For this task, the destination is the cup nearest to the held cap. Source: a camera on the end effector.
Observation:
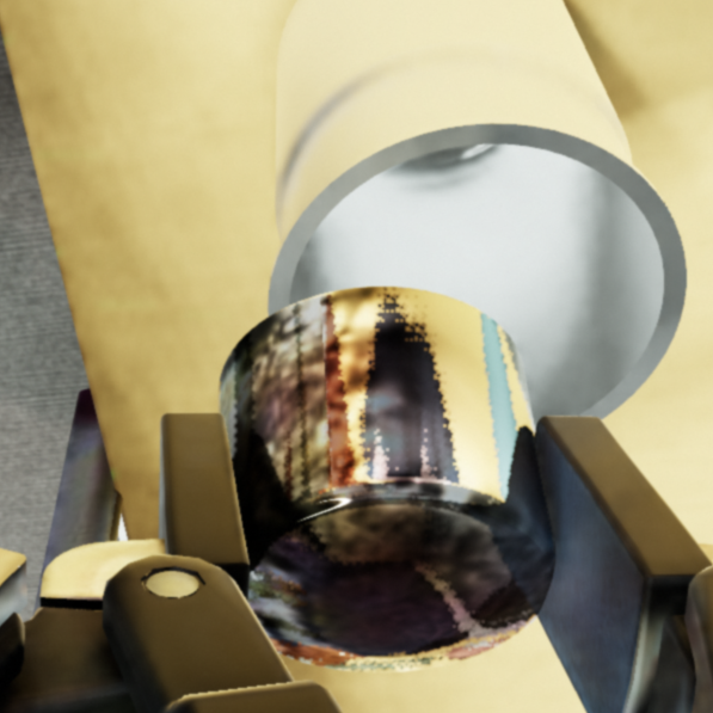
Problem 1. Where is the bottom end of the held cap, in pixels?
(369, 386)
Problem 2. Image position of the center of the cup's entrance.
(472, 303)
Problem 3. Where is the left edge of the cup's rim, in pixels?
(290, 331)
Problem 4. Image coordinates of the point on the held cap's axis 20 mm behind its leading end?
(379, 517)
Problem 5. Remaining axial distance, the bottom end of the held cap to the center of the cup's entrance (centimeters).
2.81 cm
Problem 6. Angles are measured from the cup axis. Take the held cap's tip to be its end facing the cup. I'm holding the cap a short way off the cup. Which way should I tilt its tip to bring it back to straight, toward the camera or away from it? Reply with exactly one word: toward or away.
away
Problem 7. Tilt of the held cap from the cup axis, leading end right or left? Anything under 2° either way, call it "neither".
neither
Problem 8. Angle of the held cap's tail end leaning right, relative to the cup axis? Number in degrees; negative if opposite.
-2
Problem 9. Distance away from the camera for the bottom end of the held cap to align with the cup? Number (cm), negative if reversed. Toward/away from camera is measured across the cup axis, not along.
+0.96
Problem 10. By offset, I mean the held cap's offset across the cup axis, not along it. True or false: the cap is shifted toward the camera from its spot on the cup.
True
